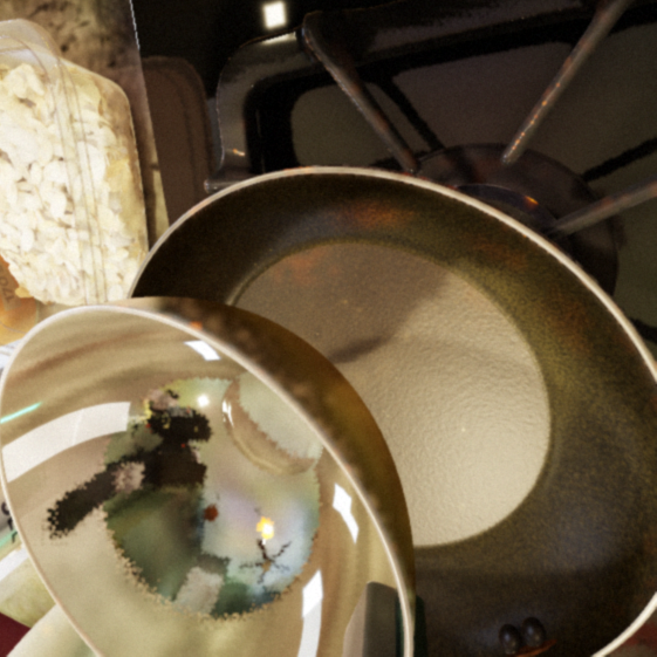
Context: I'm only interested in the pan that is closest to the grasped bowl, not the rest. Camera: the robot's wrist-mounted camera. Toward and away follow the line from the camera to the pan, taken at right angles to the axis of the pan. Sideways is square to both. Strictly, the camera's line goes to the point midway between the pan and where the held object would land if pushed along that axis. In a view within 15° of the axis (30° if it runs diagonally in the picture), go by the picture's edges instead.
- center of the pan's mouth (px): (331, 453)
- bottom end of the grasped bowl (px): (270, 423)
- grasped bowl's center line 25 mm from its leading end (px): (232, 465)
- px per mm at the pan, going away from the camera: 2.2
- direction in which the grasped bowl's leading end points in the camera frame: [0.45, -0.25, 0.86]
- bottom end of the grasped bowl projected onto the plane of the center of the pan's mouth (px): (283, 408)
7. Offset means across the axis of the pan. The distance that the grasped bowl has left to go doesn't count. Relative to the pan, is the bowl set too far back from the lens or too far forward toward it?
Too far forward toward the lens, 2.2 mm.
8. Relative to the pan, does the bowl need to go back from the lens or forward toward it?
Back from the lens, 2.2 mm.
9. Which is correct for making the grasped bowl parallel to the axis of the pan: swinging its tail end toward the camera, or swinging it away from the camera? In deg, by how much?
1° toward
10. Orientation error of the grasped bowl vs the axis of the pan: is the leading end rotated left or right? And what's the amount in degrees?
1° right
